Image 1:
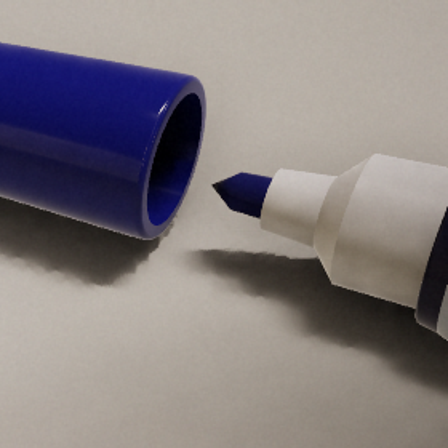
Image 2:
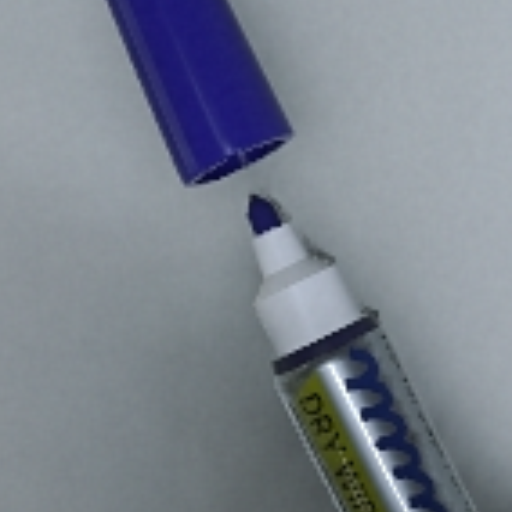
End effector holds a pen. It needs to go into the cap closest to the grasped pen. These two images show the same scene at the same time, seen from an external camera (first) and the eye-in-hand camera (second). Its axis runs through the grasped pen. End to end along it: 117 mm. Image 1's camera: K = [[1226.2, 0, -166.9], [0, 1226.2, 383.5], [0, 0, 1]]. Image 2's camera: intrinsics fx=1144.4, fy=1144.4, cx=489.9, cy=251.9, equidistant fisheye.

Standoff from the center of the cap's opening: 4.8 mm
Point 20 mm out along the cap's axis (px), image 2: (296, 278)
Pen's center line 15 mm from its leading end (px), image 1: (345, 217)
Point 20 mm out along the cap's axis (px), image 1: (352, 202)
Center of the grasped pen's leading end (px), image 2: (251, 192)
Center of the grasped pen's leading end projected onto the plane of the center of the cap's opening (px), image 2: (238, 164)
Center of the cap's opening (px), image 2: (240, 161)
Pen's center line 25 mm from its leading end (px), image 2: (320, 336)
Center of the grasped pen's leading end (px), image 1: (211, 184)
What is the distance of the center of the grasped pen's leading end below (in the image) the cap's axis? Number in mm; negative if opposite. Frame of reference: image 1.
1.7
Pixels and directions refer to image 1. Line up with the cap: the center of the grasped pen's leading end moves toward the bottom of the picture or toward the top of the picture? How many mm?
1.7 mm up
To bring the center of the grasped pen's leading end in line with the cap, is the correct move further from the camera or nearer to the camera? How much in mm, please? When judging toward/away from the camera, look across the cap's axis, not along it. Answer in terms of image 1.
0.1 mm nearer
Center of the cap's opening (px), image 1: (175, 160)
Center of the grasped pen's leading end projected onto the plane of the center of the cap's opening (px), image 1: (170, 175)
